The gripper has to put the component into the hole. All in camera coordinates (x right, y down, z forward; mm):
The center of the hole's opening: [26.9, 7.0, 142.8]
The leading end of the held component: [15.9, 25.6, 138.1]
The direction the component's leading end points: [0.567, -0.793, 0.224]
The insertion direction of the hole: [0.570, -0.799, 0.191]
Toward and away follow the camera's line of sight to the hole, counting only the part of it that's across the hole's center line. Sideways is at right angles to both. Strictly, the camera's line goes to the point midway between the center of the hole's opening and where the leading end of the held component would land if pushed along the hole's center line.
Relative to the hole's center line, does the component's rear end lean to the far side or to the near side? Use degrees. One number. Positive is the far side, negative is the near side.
-2
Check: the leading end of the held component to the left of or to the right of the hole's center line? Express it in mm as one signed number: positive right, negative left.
1.9
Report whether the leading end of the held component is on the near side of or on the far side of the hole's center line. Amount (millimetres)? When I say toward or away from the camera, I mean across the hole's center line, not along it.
0.1 mm to the near side
